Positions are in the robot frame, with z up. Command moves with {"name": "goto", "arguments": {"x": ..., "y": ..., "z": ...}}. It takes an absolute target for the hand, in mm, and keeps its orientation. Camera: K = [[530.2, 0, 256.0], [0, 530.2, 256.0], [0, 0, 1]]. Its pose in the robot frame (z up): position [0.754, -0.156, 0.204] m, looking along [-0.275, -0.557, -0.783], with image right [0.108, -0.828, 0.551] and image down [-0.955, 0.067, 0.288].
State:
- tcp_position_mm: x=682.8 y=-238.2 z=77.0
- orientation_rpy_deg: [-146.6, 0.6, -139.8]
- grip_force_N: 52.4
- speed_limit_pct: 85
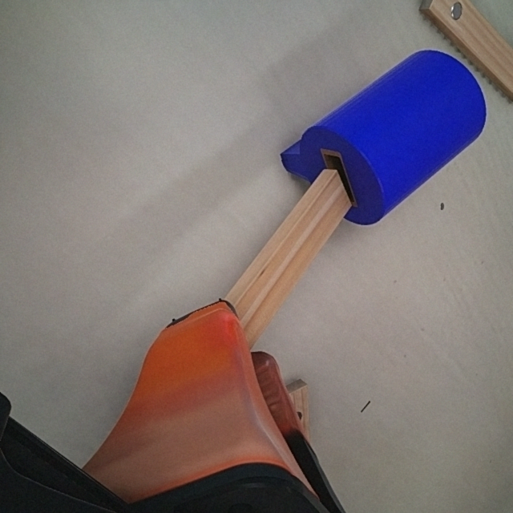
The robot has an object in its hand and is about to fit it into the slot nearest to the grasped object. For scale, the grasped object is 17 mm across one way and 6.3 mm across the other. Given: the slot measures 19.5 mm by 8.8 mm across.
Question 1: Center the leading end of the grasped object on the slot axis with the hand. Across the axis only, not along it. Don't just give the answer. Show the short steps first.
Now at x=682.8 y=-238.2 z=77.0
Move by x=2.4 y=1.6 z=0.0
x: 682.8 + 2.4 = 685.2
y: -238.2 + 1.6 = -236.6
z: 77.0 + 0.0 = 77.0
=> {"name": "goto", "arguments": {"x": 685.2, "y": -236.6, "z": 77.0}}
